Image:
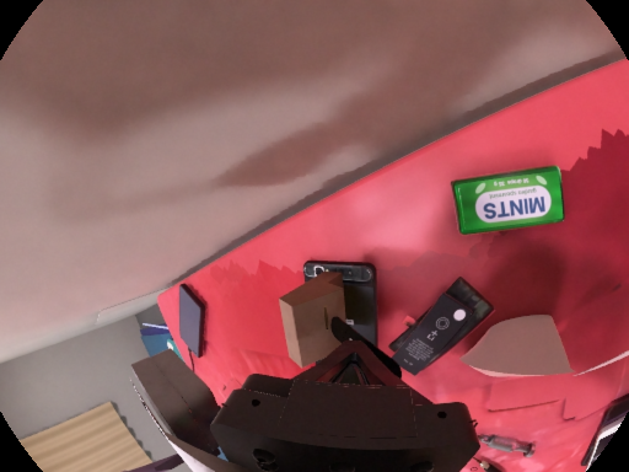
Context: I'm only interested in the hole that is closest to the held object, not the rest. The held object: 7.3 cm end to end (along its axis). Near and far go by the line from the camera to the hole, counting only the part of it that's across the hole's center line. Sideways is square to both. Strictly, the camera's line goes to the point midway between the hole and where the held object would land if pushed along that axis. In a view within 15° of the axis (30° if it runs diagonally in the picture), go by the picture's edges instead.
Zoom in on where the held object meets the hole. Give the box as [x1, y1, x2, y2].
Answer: [280, 240, 410, 370]
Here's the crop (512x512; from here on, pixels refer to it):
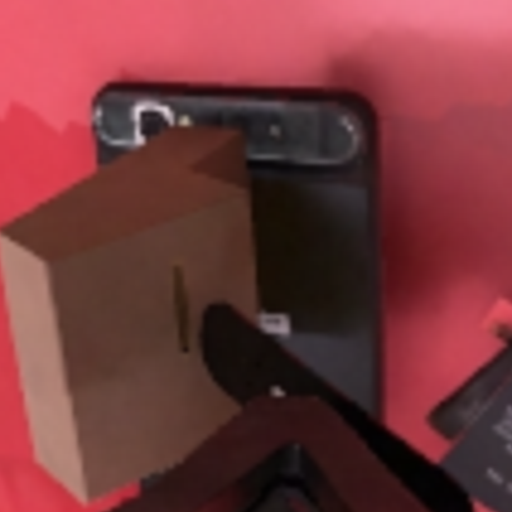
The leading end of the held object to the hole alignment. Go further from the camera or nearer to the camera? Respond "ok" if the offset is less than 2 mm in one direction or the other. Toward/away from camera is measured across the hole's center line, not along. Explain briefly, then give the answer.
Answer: Leading end at [202, 326], hole at [181, 309]
Gap along the axis ≈ 3.5 mm
Pushed straight in, it lands at [191, 320]
Its miss has a component of 14.0 px further from the camera
Scale that way ≈ 3.84 px/mm
Offset = 14.0 / 3.84 = 3.6 mm
Answer: nearer
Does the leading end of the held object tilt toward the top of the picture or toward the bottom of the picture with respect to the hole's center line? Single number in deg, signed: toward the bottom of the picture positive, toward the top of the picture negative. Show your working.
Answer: Leading end at [202, 326]
20 mm back along its center line: [262, 378]
If it were straight, that would be at [271, 362]
The difference has a component of 17.7 px toward the bottom of the picture
At about 5.66 px/mm, that's 17.7 / 5.66 = 3.1 mm
Its tail end leans asin(3.1 / 20) = 9° that way, so its leading end points toward the top of the picture
Answer: -9
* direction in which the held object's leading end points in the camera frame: [-0.47, -0.19, 0.86]
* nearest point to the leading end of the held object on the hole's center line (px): [192, 315]
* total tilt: 9°
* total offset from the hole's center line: 3.8 mm
